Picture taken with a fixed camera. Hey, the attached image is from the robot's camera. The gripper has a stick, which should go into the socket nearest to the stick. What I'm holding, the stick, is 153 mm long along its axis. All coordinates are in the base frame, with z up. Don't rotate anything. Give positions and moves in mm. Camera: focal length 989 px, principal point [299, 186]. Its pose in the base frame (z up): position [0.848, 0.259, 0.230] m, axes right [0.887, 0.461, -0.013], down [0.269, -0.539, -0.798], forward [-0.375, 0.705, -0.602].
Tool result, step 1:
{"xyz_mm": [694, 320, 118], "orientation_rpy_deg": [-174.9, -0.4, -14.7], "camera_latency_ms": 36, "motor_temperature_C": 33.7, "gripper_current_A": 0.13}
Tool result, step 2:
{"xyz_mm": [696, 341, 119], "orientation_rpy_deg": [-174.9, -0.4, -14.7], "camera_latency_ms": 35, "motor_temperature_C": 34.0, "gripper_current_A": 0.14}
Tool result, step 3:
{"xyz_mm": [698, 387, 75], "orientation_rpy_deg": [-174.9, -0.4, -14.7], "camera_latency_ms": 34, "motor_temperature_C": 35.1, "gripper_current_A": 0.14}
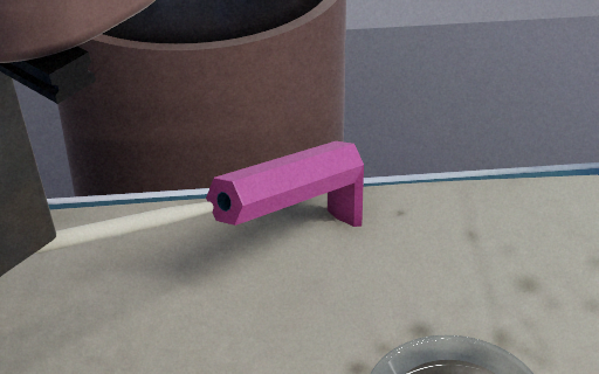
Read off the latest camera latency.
34 ms

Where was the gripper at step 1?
[694, 320, 118]

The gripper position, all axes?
[698, 387, 75]
